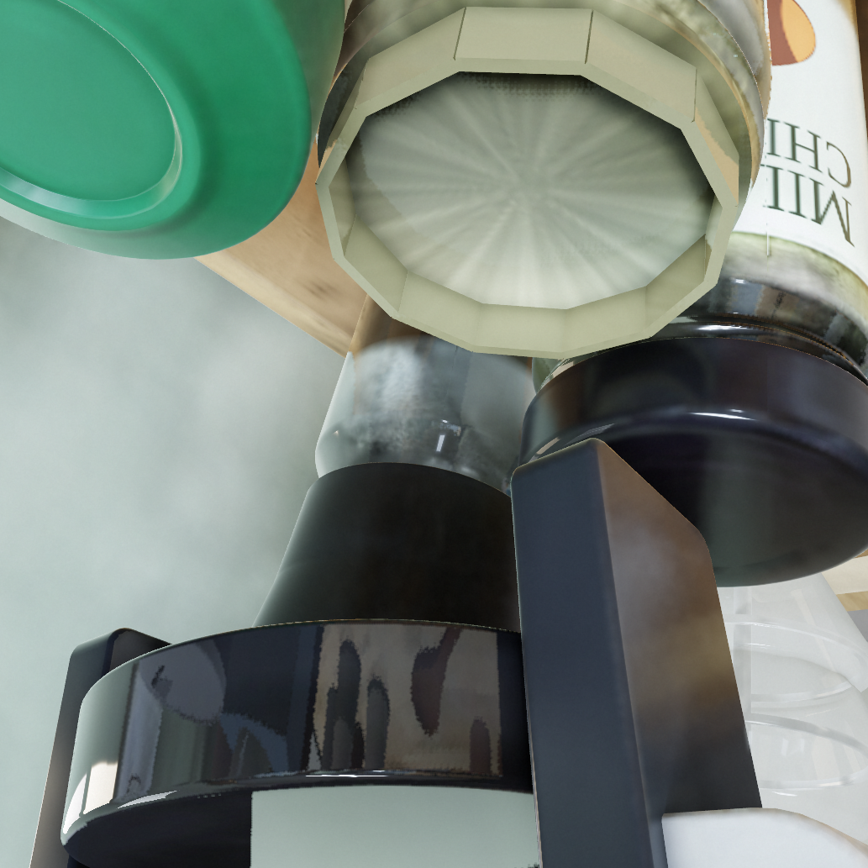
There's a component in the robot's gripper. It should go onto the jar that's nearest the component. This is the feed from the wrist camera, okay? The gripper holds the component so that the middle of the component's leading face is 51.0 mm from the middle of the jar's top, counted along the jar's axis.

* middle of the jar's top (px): [518, 235]
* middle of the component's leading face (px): [368, 727]
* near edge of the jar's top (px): [557, 57]
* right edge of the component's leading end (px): [640, 727]
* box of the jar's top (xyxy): [317, 56, 733, 359]
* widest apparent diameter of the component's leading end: 569 px
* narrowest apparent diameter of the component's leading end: 178 px
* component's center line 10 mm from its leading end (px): [368, 844]
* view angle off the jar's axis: 47 degrees
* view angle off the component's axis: 73 degrees
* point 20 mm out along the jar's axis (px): [493, 391]
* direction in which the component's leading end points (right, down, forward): [-0.02, -0.85, 0.53]
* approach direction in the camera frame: [0.18, -0.86, 0.47]
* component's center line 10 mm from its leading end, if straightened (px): [345, 843]
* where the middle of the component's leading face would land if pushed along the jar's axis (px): [454, 290]
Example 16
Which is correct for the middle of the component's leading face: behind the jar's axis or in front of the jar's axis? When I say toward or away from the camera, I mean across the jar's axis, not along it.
behind
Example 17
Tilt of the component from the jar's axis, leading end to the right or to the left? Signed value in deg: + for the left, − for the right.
11
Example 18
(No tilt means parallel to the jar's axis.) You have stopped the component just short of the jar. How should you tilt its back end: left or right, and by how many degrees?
Left, 11°
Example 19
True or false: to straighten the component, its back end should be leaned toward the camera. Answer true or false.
false
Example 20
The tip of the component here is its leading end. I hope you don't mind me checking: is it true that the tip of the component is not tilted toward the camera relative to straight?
Yes
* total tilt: 12 degrees
